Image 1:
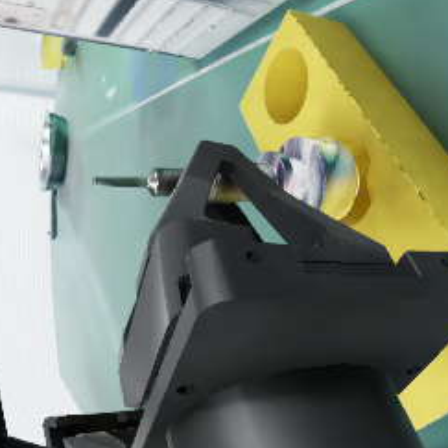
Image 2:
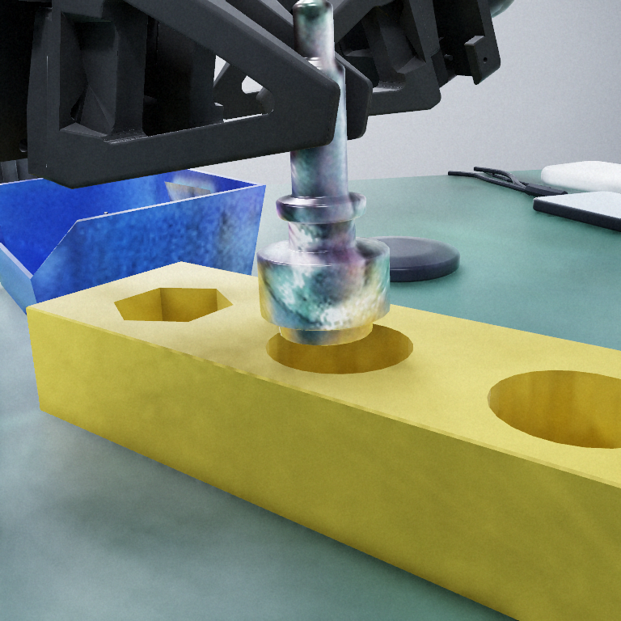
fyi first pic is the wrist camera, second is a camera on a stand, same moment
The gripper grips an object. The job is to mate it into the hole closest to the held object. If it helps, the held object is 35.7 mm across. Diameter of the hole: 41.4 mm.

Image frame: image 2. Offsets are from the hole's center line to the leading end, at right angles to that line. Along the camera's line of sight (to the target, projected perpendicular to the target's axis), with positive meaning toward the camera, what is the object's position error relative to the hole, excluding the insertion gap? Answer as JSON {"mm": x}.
{"mm": 1.7}

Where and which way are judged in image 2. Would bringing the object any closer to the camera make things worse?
Yes

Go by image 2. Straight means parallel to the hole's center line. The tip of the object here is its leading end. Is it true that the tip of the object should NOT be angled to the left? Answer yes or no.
no

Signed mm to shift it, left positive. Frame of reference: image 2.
-3.7 mm

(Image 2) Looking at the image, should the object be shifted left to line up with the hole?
No

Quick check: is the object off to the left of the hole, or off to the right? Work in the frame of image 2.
It's off to the left.
